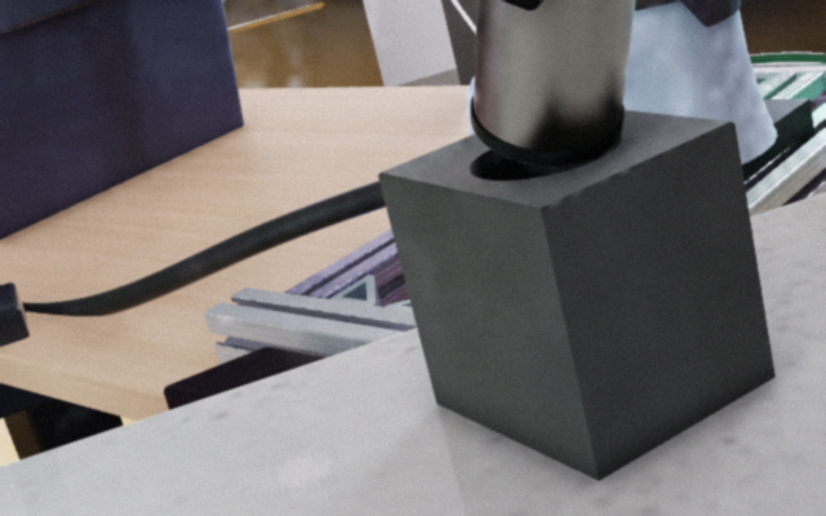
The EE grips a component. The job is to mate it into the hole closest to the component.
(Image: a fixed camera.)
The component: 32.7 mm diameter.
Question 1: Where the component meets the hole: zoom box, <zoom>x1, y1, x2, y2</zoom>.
<zoom>390, 0, 660, 270</zoom>
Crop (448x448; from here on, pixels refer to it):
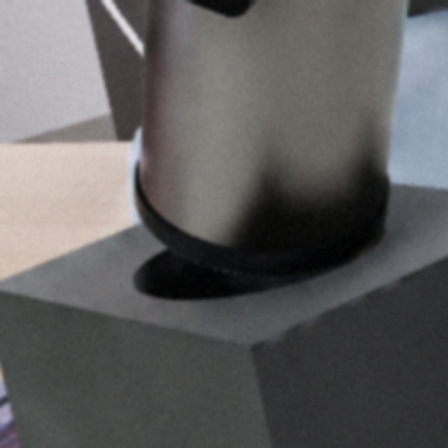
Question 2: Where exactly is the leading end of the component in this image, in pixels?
(260, 199)
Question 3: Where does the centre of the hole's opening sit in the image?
(257, 253)
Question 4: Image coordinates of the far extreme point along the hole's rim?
(250, 220)
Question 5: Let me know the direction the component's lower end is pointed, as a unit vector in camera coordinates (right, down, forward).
[0.01, 0.74, 0.67]
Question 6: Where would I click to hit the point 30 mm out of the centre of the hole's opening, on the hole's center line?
(210, 30)
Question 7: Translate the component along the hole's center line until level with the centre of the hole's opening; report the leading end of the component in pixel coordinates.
(271, 254)
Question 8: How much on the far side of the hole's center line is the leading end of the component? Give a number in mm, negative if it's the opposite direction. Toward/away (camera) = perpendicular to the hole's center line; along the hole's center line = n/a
-1.6
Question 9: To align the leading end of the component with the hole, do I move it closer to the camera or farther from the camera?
farther
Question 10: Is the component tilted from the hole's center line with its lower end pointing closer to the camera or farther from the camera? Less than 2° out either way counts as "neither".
farther
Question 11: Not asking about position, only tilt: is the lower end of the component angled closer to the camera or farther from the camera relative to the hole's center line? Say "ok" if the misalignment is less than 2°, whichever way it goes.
farther
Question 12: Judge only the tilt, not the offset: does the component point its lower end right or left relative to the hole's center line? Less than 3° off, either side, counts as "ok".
left
